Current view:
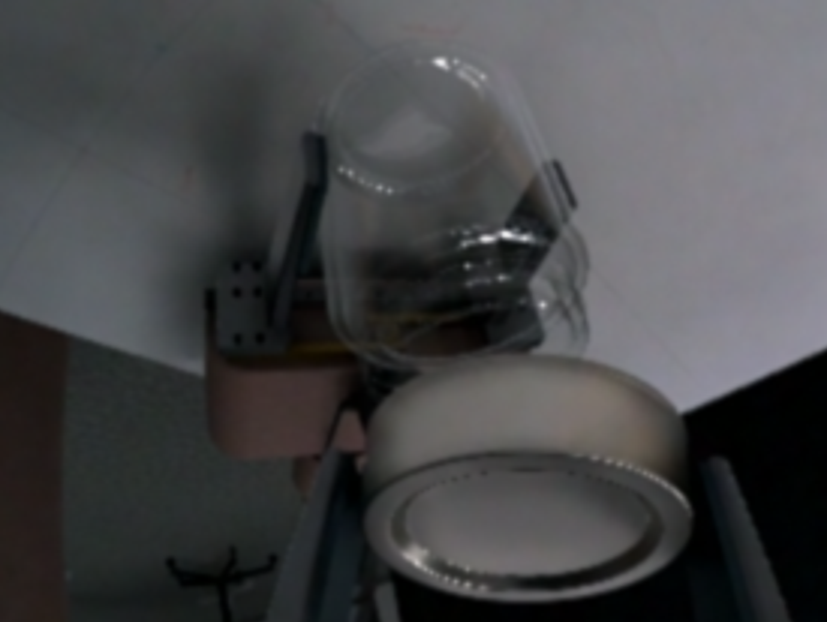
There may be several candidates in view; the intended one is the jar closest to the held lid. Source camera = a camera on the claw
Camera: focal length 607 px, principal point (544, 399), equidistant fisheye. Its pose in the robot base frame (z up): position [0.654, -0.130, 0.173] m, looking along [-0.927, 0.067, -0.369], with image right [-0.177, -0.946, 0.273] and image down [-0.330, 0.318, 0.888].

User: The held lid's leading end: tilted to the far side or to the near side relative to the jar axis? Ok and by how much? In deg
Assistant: far side, 18 degrees

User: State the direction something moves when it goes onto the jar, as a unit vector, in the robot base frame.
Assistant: [0.00, 0.00, -1.00]

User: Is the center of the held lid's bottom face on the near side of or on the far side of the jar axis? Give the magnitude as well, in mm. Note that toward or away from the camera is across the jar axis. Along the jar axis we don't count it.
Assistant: near side, 11 mm

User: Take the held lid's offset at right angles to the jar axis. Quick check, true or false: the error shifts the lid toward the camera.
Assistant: True

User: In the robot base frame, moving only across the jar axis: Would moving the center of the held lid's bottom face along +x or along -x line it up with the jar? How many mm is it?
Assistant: -x, 11 mm

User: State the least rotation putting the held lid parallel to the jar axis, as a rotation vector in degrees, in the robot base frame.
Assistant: [11, -19, 0]

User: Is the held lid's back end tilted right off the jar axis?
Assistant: no

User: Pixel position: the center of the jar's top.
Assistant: (480, 368)

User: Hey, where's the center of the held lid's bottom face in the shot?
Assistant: (526, 462)

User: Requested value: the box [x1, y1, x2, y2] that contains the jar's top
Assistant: [366, 301, 590, 417]

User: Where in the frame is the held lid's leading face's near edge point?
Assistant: (513, 351)

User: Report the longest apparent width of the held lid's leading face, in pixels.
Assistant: 322 px

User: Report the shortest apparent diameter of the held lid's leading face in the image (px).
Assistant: 183 px

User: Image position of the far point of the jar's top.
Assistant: (493, 409)

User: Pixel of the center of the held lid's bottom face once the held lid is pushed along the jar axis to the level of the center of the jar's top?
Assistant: (492, 343)
